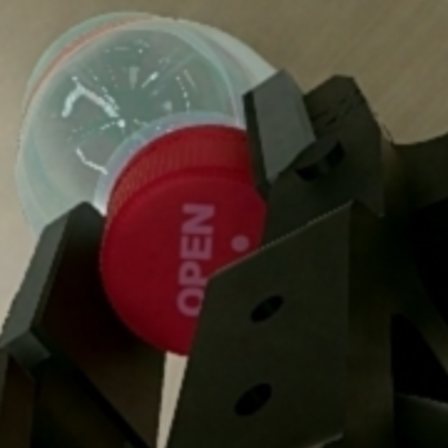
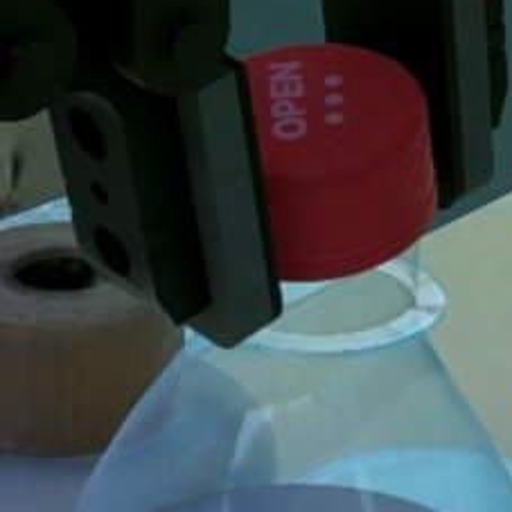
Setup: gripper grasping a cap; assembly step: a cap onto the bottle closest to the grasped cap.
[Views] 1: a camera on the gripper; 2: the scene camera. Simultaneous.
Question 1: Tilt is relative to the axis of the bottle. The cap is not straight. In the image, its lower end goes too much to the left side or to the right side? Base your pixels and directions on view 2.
right
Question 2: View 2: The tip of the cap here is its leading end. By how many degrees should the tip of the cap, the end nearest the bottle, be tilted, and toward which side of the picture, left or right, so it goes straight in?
7° to the left
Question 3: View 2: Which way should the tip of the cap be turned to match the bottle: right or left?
Left
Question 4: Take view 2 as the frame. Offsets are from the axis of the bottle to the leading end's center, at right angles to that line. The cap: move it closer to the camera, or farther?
Closer
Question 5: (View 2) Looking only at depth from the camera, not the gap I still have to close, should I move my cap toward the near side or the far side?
Toward the near side.
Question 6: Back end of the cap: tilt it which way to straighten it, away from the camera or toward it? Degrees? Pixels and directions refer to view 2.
Away from the camera, 13°
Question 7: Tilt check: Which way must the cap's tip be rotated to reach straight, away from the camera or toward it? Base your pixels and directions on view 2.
The tip must be rotated 13° toward the camera.
